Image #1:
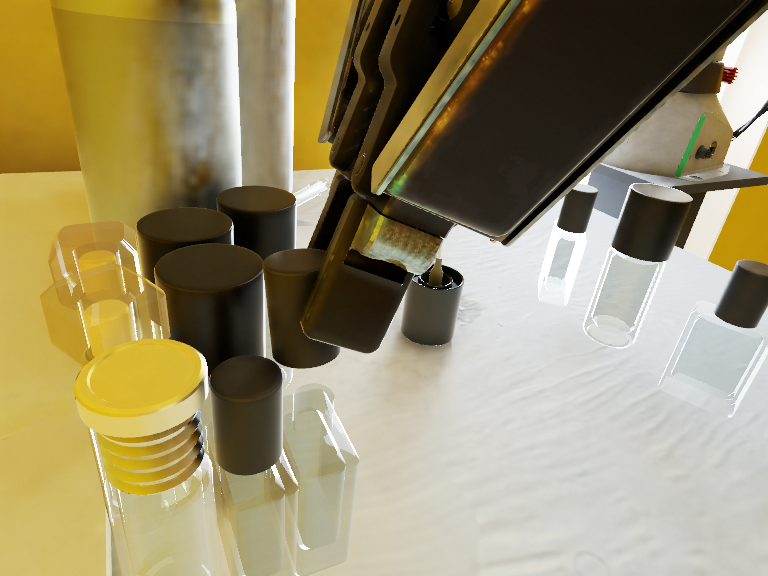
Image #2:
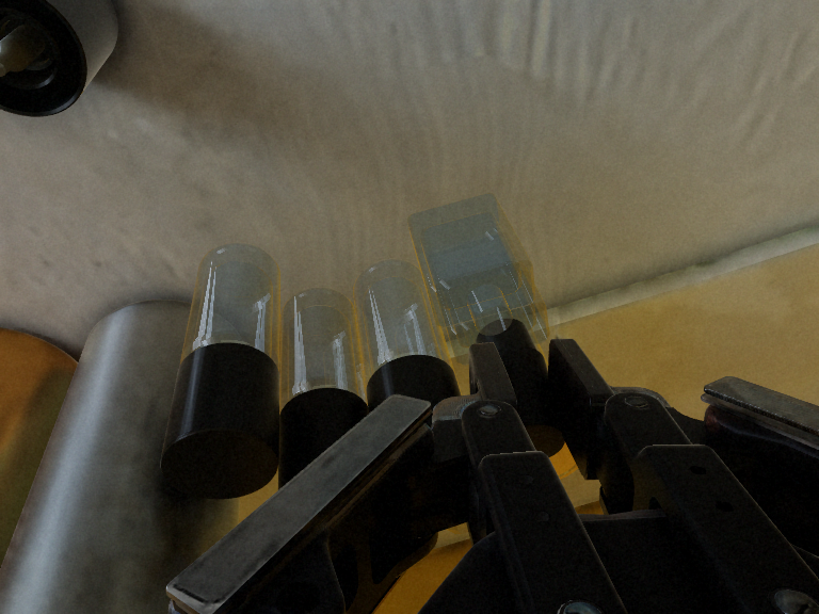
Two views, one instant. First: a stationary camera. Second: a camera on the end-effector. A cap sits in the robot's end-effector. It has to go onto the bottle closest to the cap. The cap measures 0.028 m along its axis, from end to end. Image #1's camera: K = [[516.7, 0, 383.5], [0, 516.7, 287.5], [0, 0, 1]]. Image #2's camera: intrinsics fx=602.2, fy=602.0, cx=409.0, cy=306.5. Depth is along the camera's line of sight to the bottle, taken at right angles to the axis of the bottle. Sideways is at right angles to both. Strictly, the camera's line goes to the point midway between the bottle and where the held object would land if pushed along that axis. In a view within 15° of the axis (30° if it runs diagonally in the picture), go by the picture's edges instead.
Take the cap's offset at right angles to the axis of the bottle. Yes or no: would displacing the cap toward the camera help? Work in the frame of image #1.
No
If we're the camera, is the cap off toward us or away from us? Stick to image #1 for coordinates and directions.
toward us
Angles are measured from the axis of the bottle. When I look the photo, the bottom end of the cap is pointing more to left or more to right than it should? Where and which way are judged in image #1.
right
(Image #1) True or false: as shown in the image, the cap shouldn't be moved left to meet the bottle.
True
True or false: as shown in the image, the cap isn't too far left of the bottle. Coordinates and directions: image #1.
False
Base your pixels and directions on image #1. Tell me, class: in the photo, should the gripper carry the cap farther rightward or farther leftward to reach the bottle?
It should carry it farther rightward.
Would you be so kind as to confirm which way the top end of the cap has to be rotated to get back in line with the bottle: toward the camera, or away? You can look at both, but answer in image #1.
Toward
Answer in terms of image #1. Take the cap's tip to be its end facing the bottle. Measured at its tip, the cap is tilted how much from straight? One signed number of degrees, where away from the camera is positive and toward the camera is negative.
-6°
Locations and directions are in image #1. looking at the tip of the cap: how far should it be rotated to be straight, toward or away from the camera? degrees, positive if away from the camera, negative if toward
+6°
